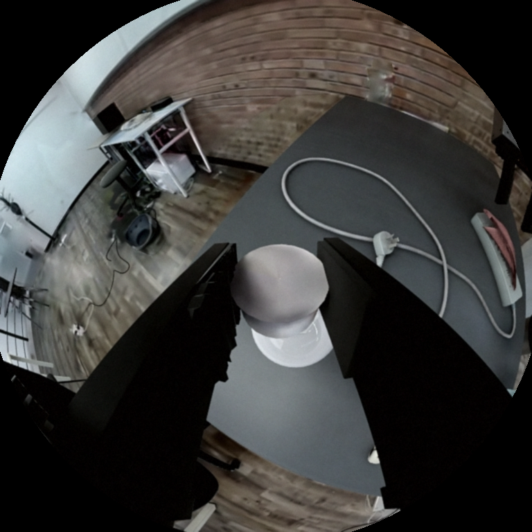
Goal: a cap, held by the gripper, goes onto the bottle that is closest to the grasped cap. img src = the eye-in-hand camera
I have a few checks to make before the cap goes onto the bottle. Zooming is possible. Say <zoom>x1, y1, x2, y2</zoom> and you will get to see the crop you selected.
<zoom>230, 240, 360, 370</zoom>
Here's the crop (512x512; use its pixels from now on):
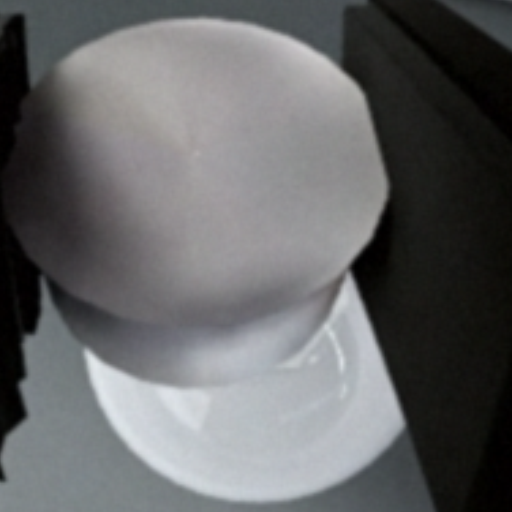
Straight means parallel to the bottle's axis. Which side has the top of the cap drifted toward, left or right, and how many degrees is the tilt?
Right, 6°
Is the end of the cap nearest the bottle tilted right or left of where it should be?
left
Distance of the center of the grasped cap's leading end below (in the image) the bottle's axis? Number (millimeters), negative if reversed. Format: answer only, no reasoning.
0.6
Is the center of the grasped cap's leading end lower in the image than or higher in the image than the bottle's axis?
Lower
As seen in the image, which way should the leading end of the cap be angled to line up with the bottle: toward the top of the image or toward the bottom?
top
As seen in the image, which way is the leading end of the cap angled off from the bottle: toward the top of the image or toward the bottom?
bottom
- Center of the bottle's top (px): [250, 277]
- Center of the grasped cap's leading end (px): [194, 248]
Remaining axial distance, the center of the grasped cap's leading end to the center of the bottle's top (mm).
Hard to tell from nearly end-on: roughly 15 to 26 mm. A side view would settle it.
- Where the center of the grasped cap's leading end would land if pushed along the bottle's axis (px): [211, 283]
